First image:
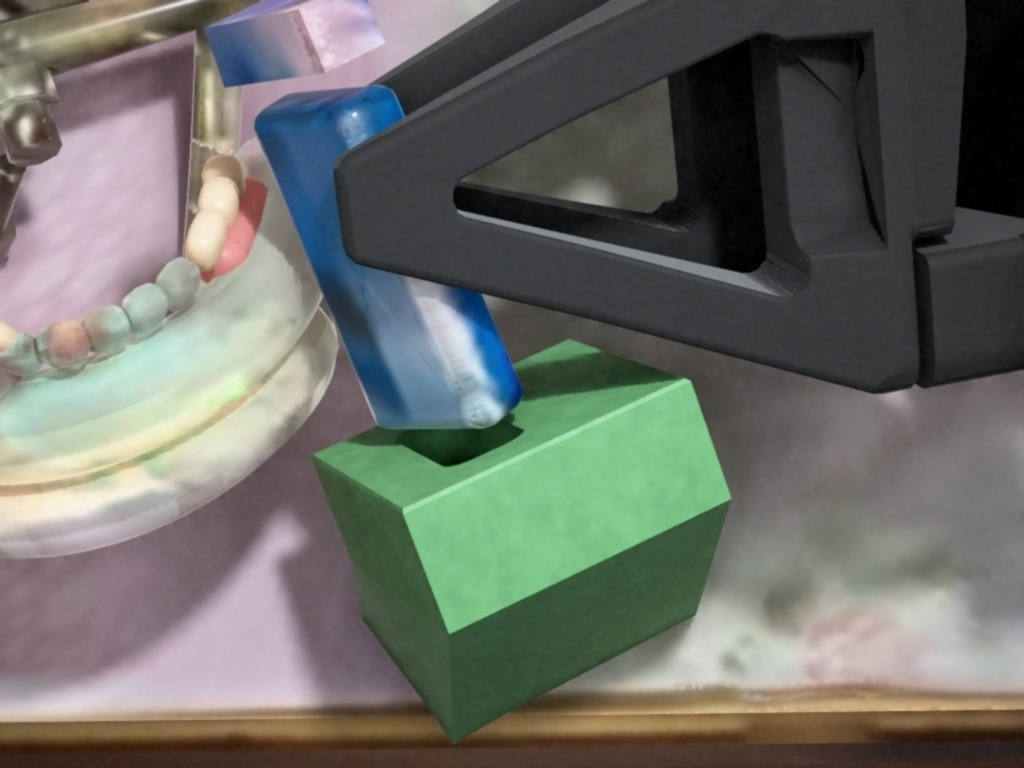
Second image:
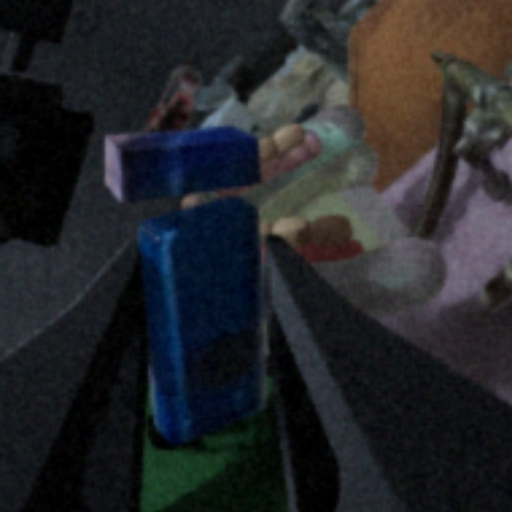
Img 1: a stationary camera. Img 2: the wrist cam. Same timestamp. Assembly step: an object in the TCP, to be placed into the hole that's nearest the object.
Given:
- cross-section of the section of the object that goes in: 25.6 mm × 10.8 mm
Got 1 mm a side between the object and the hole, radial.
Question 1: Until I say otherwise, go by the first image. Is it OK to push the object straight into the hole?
No. Twist the object 24° clockwise, as seen from its back end. Then push it straight in.

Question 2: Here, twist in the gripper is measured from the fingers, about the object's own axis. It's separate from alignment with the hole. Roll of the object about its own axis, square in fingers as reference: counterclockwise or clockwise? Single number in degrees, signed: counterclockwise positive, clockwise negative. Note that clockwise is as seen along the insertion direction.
31
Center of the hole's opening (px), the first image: [457, 435]
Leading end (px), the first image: [452, 421]
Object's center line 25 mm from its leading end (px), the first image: [389, 264]
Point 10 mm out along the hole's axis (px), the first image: [434, 372]
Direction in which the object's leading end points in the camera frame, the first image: [0.35, 0.89, 0.28]
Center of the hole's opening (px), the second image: [209, 426]
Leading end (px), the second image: [210, 420]
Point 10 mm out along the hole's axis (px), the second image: [210, 395]
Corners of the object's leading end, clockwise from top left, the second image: [151, 426], [244, 392], [267, 413], [172, 452]
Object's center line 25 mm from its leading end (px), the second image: [213, 332]
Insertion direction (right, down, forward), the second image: [-0.04, 0.96, 0.27]
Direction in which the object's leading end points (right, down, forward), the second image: [-0.03, 0.97, 0.25]
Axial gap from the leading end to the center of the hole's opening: 2.2 mm
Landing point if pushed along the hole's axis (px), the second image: [209, 427]
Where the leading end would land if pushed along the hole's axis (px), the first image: [457, 435]
